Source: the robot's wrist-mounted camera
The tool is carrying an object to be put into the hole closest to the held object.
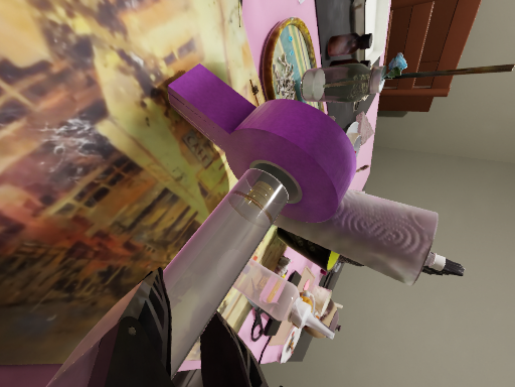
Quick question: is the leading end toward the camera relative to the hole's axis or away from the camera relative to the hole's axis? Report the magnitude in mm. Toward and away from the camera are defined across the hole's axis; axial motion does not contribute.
Away, 5 mm
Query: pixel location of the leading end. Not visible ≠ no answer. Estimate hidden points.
(266, 187)
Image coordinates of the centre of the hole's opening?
(274, 183)
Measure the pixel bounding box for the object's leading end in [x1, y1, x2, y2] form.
[245, 168, 288, 204]
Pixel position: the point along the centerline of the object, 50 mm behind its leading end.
(229, 236)
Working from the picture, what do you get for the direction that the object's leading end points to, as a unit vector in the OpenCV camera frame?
[0.54, -0.72, 0.42]
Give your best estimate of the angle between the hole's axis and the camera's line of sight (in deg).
61 degrees
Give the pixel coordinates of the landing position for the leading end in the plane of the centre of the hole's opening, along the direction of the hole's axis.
(269, 183)
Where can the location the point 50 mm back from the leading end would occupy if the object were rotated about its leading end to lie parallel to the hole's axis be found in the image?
(229, 236)
